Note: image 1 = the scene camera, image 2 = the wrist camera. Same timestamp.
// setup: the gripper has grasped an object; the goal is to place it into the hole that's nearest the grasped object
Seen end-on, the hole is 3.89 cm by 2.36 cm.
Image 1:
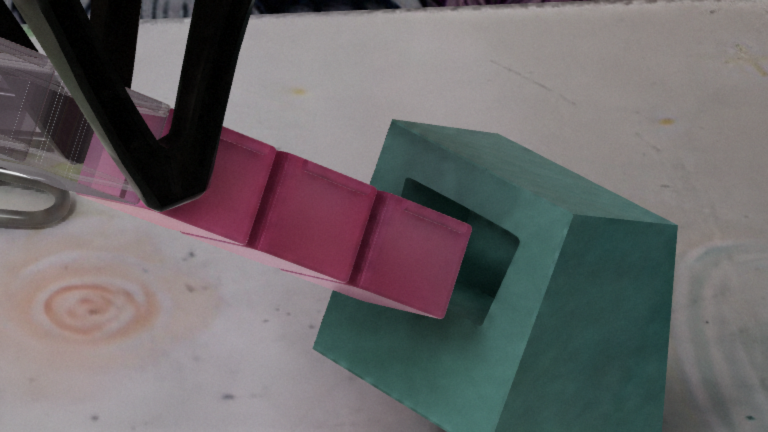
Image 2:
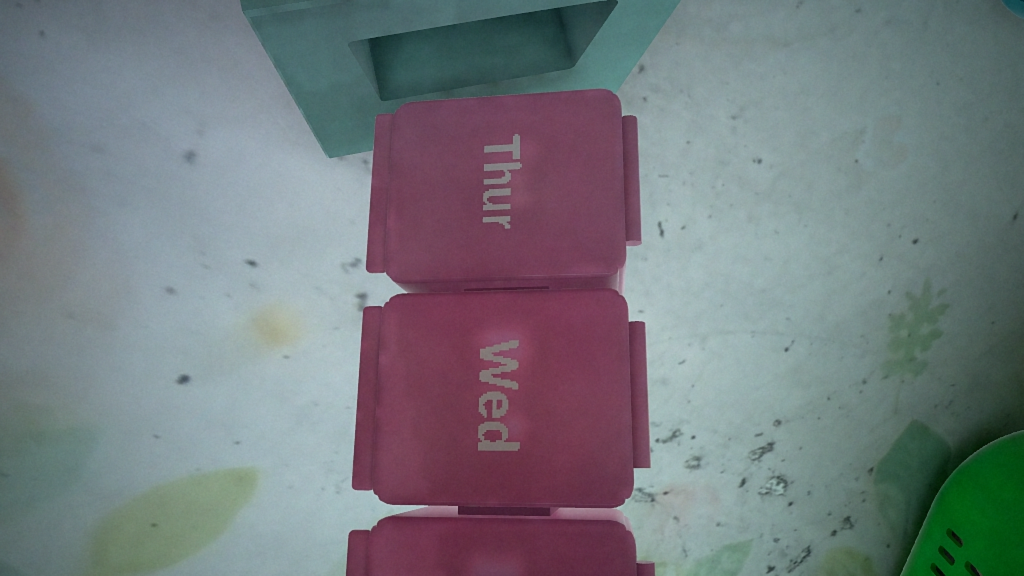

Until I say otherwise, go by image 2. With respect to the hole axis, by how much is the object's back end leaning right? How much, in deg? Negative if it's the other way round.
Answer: -12

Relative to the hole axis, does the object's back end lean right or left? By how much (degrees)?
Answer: 12° left

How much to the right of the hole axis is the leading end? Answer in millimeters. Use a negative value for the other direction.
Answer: 2.4

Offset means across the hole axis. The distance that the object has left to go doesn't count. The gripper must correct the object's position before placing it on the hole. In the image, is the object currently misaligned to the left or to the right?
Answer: To the right

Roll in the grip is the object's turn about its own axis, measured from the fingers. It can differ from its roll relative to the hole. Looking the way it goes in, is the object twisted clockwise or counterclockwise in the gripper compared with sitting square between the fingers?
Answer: It's twisted counterclockwise in the gripper.

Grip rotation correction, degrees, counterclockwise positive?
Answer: -9°

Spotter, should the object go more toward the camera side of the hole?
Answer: Yes

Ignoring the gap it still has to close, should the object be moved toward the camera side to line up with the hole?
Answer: Yes

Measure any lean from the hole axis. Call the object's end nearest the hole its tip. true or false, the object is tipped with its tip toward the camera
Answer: false

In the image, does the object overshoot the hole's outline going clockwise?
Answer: No.

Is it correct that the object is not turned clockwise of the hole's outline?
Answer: Yes
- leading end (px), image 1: (419, 264)
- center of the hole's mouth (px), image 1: (446, 252)
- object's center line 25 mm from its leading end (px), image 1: (338, 233)
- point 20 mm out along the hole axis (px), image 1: (390, 247)
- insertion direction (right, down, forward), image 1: [0.66, 0.06, 0.75]
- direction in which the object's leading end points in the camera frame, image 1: [0.74, 0.30, 0.60]
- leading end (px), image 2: (514, 129)
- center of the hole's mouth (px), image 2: (482, 55)
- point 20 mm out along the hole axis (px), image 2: (510, 179)
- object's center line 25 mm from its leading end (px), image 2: (513, 281)
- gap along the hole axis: 11.6 mm
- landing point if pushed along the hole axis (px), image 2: (498, 59)
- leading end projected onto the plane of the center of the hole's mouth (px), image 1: (451, 267)

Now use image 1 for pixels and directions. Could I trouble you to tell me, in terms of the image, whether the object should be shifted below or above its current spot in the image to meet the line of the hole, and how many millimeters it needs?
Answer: Above, 3.5 mm
